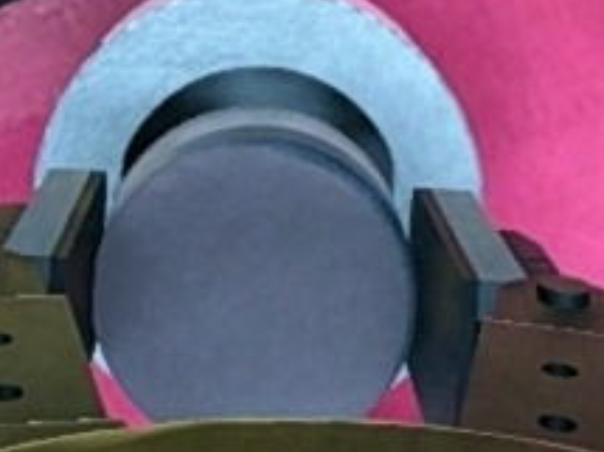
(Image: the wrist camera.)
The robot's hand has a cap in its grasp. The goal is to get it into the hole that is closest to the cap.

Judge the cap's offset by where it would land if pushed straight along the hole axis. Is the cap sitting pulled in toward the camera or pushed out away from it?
Pushed out away from the camera, 2.6 mm.

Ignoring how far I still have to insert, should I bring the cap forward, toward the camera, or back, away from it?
I should bring it forward.

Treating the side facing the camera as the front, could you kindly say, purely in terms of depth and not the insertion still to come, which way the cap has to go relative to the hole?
Toward the front
